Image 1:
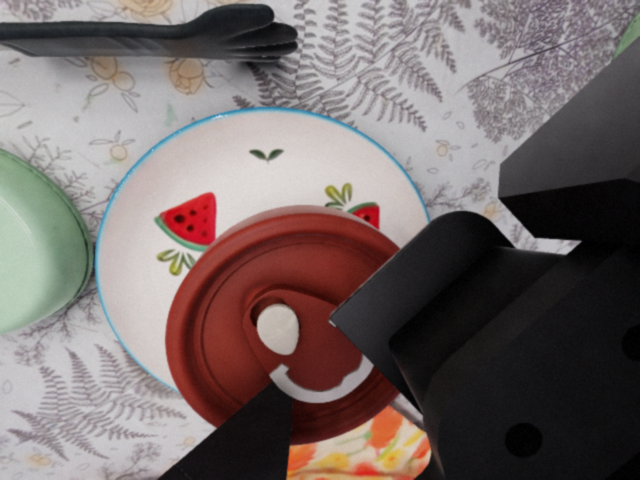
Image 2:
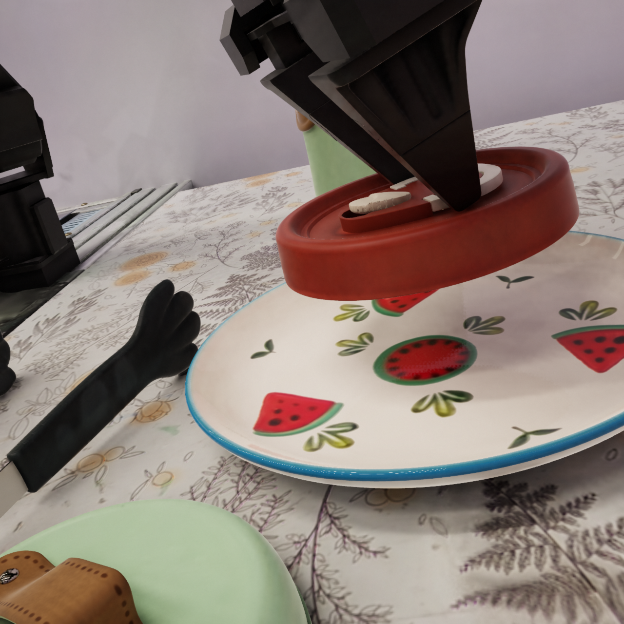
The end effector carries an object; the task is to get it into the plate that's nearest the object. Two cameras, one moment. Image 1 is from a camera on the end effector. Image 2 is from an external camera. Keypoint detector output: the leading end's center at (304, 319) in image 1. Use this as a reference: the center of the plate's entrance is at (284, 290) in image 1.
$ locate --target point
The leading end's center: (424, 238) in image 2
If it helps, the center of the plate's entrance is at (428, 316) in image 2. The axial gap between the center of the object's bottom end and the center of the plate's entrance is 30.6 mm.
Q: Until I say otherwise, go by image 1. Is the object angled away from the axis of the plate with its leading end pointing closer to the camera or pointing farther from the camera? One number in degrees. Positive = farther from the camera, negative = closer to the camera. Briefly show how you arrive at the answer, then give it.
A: If it were straight, the object would be seen about 36° from end-on
It's seen about 33° from end-on
Its rear end leans 36 - 33 = 3° closer to the camera, so its leading end points farther from the camera
So: +3
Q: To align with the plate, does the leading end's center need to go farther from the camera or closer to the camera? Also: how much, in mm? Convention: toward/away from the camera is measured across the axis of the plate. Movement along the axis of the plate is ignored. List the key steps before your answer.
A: Image 1: leading end at (304, 319), plate at (284, 290)
Image 2: leading end at (424, 238), plate at (428, 316)
Let g be the gap along the axis, d the offset away from image 1's camera, and s the offset to the right in image 1
s ≈ 9.4 mm
In image 1 it looks 15.4 mm out along the axis: 0.49 g + 0.87 d - 0.05 s = 15.4
In image 2 it looks 31.3 mm out along the axis: 0.91 g - 0.14 d + 0.39 s = 31.3
Solving: g = 30.5 mm, d = 1.0 mm
So: 1.0 mm closer
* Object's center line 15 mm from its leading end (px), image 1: (307, 338)
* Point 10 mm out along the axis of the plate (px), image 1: (285, 299)
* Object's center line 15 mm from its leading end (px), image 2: (416, 202)
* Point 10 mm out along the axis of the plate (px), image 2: (424, 294)
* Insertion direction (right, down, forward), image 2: [0.23, 0.90, 0.38]
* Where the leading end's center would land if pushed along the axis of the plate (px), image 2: (437, 306)
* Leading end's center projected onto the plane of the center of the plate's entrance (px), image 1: (299, 290)
